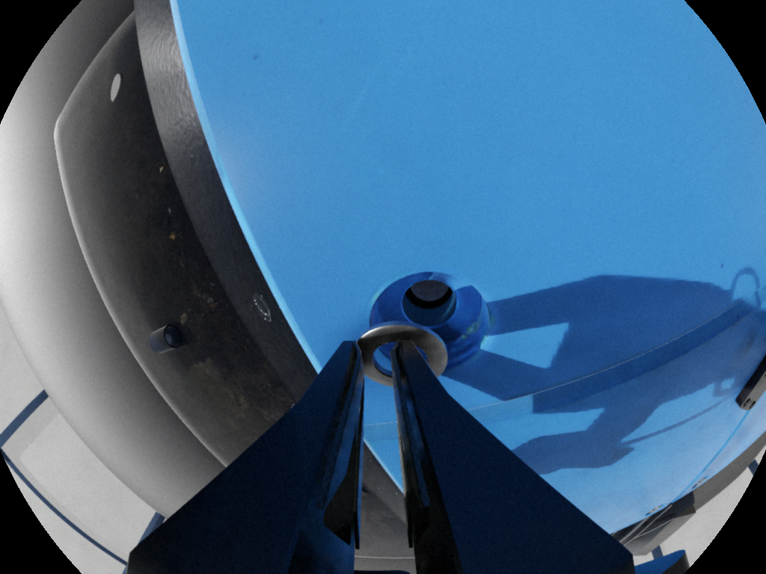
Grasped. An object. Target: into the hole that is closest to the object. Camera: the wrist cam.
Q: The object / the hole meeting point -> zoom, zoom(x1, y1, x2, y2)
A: zoom(270, 210, 530, 470)
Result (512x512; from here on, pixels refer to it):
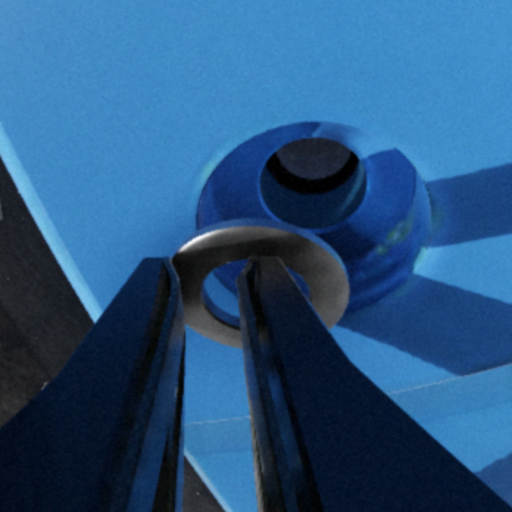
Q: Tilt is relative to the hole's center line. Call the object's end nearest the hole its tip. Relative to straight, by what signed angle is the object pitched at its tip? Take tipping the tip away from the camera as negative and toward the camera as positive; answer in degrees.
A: +8°
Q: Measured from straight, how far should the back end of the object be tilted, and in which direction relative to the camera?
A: 8°, toward the camera
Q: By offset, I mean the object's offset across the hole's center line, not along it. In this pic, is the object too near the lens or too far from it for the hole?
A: Too far
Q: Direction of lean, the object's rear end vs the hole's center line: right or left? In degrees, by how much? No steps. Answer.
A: 0 degrees
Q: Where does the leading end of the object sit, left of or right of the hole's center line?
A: Left
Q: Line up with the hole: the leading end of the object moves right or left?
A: Right
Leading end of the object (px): (256, 286)
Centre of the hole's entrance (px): (315, 232)
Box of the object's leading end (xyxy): [166, 216, 348, 341]
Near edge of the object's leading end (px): (256, 216)
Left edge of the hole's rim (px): (196, 227)
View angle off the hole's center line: 34 degrees
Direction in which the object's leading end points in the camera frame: [0.12, -0.55, 0.82]
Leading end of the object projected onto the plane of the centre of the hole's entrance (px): (259, 258)
